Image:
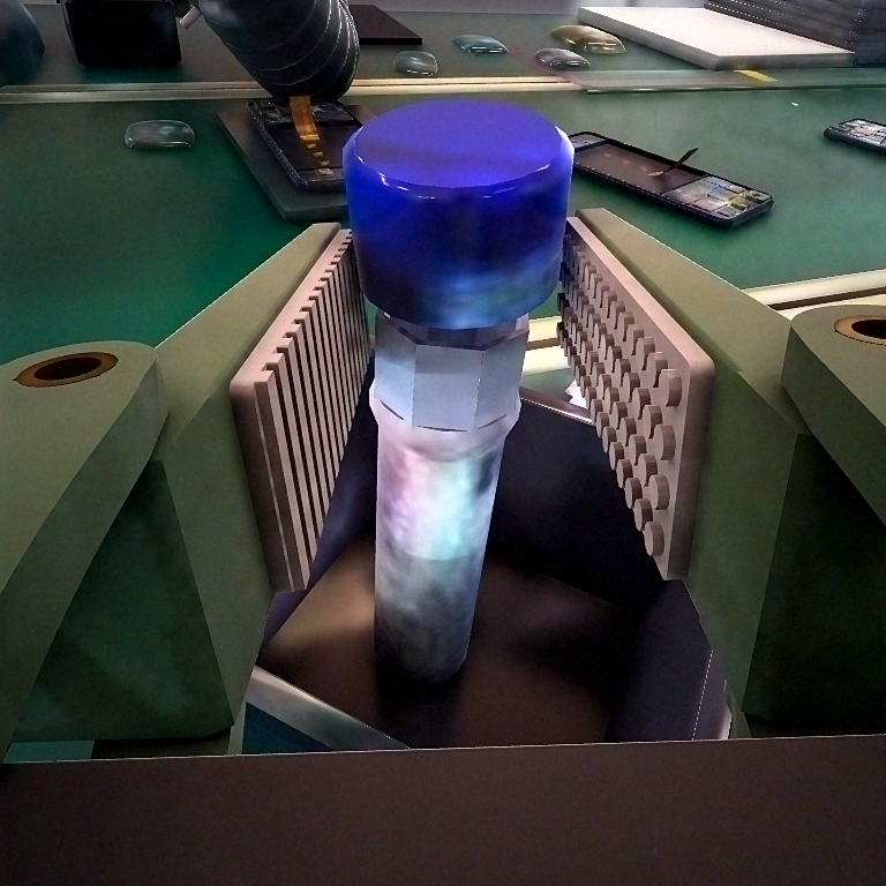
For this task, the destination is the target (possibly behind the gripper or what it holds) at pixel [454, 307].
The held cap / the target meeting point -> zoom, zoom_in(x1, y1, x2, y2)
zoom_in(280, 20, 660, 400)
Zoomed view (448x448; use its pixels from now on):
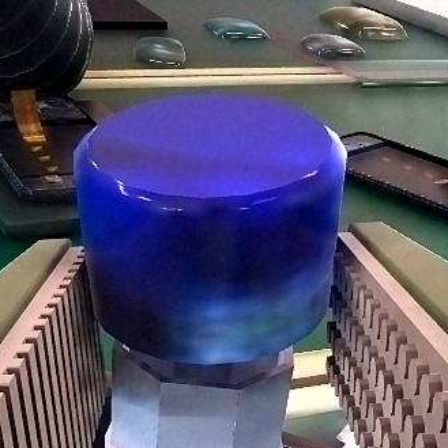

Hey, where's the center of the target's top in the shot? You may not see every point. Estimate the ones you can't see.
[205, 338]

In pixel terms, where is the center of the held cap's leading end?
[209, 291]

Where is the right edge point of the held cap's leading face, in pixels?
[330, 294]

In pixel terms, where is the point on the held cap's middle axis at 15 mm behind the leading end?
[209, 191]

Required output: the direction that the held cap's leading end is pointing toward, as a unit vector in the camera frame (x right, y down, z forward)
[0.02, 0.69, 0.73]

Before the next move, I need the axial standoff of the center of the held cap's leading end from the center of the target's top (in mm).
8.9 mm

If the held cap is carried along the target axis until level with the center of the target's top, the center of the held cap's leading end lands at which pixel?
[204, 345]

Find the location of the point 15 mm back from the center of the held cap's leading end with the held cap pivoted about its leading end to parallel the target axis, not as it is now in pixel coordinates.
[220, 186]

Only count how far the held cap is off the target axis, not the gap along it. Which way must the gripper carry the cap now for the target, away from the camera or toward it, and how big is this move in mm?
Away from the camera, 2.2 mm.

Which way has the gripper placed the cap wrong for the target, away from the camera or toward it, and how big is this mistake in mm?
Toward the camera, 2.2 mm.

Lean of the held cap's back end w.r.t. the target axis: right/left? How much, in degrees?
Left, 5.2°

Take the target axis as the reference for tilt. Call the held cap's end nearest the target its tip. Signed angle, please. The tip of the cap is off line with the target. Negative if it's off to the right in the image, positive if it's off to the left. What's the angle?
-5.2°

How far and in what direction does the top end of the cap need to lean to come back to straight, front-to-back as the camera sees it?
6.2° away from the camera

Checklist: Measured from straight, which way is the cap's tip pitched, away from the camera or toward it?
The tip is pitched 6.2° away from the camera.
